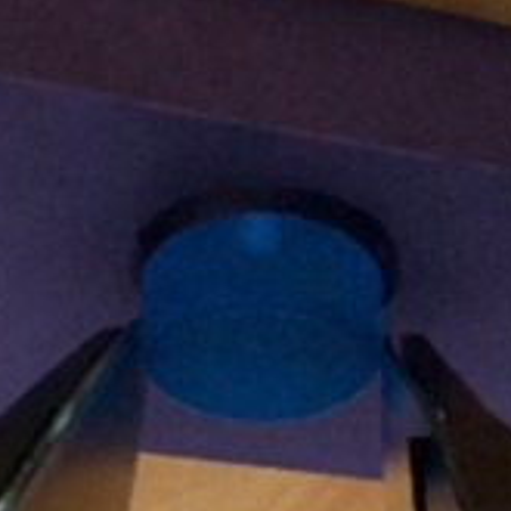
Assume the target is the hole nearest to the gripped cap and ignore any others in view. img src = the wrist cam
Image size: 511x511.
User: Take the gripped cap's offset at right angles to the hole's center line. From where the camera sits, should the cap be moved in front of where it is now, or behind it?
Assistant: behind
